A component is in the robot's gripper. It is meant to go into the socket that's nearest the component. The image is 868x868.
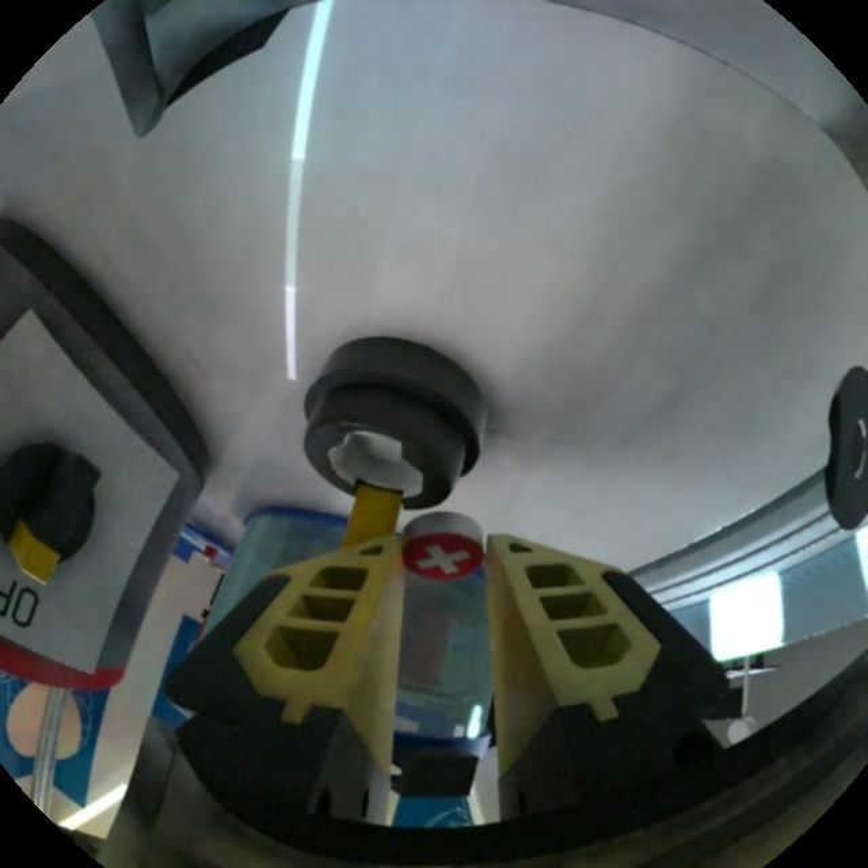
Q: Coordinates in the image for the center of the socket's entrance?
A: [374, 470]
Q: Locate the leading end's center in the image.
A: [442, 535]
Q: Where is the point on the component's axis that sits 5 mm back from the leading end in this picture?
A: [442, 550]
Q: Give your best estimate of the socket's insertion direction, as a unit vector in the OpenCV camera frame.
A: [0.22, -0.78, 0.59]
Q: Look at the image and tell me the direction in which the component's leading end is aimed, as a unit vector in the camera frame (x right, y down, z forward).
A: [0.00, -0.62, 0.78]
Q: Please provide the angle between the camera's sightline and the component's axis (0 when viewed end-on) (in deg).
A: 54
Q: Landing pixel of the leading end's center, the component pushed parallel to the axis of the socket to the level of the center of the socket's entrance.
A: [448, 509]
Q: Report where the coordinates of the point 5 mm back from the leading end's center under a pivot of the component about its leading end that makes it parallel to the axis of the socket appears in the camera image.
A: [438, 552]
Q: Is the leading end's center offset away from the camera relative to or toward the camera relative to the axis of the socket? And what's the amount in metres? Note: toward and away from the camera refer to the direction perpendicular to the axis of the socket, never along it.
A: 0.010 m away
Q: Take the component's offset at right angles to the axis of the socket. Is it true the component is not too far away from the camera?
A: No
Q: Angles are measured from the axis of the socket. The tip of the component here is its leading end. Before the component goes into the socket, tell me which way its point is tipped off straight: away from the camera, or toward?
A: Away
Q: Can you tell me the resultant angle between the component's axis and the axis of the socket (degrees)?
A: 19
